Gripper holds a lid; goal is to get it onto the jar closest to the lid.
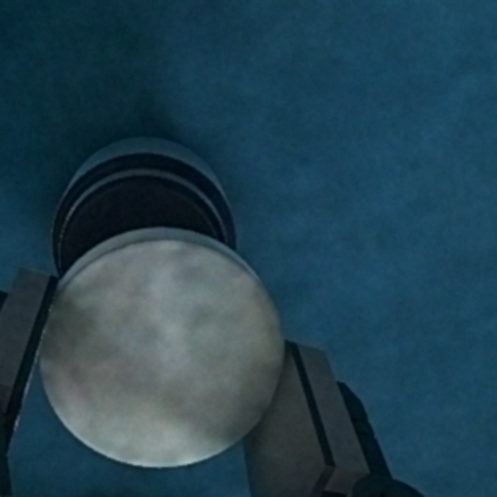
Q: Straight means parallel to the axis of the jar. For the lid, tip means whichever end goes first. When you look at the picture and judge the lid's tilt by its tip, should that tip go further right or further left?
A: The tip should go further right.

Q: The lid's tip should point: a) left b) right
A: b

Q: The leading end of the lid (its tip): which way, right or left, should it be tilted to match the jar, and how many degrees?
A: Right, 2°

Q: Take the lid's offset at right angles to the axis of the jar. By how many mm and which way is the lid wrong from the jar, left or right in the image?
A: 3 mm right

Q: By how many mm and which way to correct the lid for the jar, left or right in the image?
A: 3 mm left

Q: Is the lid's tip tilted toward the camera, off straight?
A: No.

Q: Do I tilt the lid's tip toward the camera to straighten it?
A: Yes.

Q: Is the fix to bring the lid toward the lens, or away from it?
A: Toward the lens, 6 mm.
